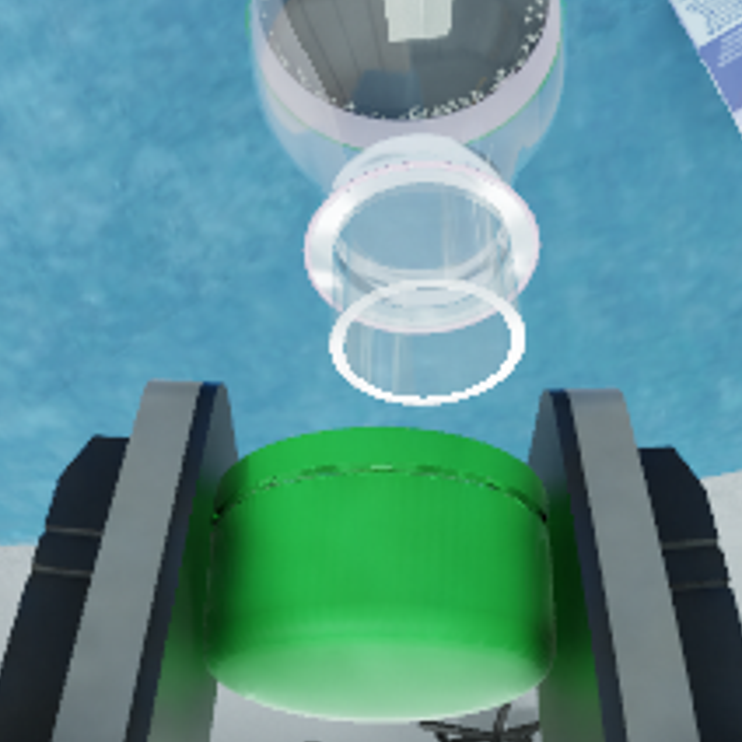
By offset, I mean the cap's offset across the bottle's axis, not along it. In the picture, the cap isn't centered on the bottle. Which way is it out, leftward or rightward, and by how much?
Leftward, 5.6 mm
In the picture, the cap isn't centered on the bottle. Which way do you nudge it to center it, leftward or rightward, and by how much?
Rightward, 5.6 mm
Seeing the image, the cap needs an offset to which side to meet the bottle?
The right
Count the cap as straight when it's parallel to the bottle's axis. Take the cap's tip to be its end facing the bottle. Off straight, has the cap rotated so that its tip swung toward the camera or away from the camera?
Toward the camera
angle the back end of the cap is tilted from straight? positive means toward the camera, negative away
-3°
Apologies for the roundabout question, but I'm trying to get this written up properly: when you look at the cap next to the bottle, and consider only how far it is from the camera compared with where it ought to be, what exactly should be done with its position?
Move it farther from the camera
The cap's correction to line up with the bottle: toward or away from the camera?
Away
